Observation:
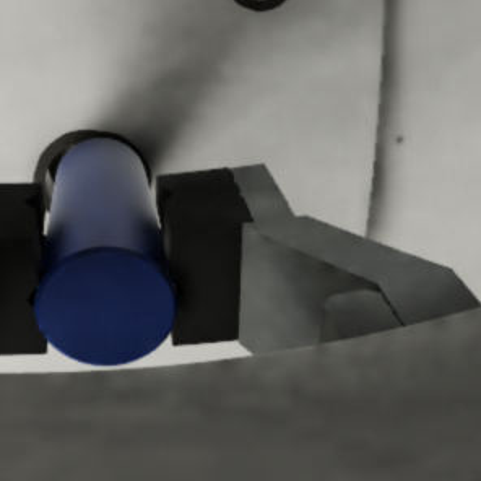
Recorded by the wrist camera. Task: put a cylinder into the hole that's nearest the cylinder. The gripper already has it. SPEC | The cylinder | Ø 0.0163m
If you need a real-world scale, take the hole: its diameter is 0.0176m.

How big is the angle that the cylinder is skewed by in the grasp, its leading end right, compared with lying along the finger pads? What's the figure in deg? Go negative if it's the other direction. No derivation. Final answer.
0
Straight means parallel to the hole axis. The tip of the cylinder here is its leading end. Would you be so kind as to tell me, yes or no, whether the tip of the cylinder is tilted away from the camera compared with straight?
Yes
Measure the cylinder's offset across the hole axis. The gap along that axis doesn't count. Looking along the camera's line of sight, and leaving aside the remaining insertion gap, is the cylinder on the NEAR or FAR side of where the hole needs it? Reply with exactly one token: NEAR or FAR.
NEAR
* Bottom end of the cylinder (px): (100, 179)
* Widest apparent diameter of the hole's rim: 95 px
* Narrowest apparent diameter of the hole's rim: 81 px
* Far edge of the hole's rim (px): (94, 222)
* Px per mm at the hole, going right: 5.4
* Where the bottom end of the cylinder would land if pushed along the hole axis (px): (100, 172)
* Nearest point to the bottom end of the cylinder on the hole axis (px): (93, 190)
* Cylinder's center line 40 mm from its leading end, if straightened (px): (106, 322)
